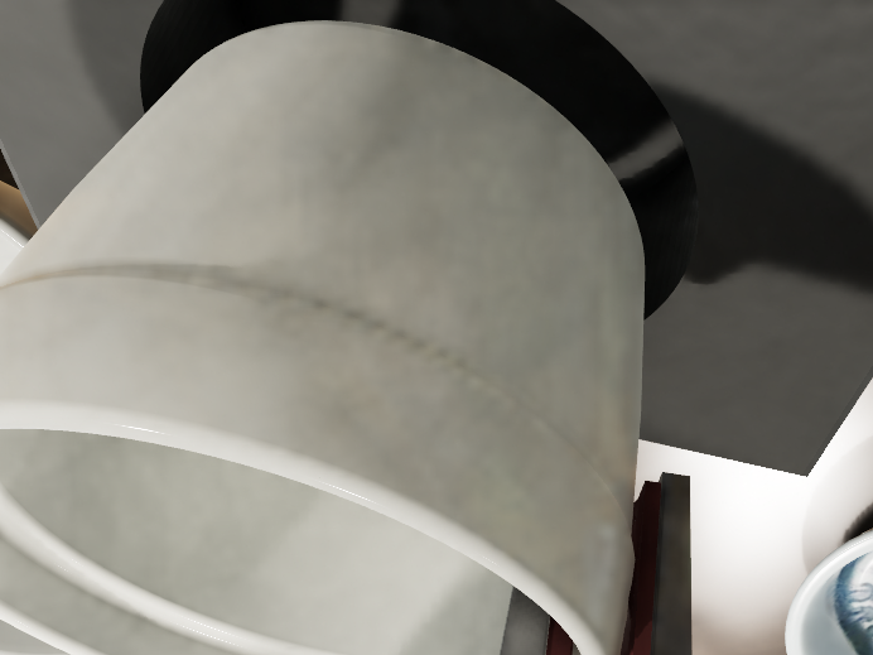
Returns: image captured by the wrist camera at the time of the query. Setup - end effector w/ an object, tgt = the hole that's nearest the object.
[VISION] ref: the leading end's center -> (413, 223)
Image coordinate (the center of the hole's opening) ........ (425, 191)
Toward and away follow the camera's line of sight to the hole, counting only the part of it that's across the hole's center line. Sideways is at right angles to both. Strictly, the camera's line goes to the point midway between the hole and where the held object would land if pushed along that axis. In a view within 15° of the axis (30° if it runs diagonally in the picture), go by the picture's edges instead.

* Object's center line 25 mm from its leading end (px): (362, 354)
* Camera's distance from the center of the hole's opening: 16.6 cm
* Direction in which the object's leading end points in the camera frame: [0.17, -0.84, 0.51]
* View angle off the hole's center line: 49°
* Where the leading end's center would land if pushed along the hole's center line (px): (418, 208)
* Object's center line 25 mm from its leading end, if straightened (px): (367, 357)
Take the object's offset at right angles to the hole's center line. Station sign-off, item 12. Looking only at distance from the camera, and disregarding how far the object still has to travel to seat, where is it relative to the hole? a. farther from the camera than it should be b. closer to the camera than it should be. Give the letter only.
a
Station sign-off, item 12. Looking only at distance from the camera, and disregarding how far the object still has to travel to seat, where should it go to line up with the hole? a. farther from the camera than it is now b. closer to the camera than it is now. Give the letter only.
b
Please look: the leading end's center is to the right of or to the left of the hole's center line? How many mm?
0.2 mm left
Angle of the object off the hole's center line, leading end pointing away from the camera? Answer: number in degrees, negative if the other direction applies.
1
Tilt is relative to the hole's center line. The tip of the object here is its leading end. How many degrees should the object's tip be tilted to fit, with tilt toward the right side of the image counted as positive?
-2°
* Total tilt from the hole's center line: 2°
